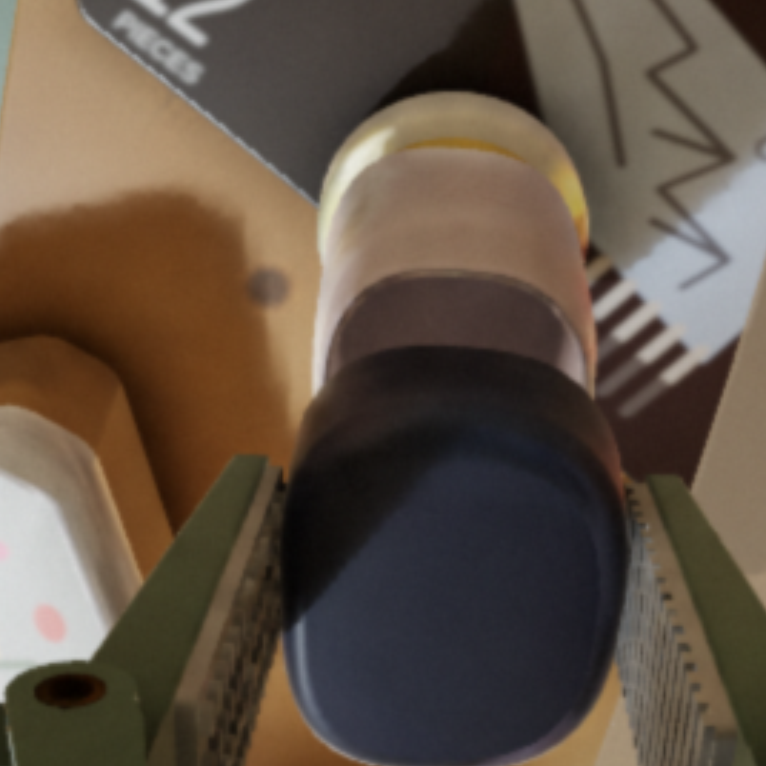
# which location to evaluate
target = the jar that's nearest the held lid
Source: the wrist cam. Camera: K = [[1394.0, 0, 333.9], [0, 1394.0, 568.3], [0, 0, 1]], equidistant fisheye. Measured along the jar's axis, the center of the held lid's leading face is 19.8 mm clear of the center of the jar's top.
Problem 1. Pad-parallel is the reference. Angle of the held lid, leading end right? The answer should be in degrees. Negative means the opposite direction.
-1

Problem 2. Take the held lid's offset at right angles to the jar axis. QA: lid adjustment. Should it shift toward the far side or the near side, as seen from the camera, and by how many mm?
Near side, 4.2 mm

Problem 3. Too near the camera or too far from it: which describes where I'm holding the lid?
Too far from it.

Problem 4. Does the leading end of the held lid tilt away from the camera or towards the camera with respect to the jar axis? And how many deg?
0°

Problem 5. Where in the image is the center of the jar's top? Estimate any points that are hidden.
(454, 433)

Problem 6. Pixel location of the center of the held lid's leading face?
(453, 538)

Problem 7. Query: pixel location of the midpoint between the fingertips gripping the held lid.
(453, 549)

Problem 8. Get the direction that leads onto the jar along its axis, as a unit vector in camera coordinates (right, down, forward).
[0.06, -0.62, 0.78]

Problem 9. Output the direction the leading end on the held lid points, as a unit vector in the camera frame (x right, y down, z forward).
[0.07, -0.63, 0.77]

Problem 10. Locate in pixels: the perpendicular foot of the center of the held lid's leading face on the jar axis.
(455, 513)

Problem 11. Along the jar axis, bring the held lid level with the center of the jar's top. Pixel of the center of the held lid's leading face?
(452, 457)

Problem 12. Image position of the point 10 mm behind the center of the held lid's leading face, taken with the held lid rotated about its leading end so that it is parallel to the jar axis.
(454, 585)
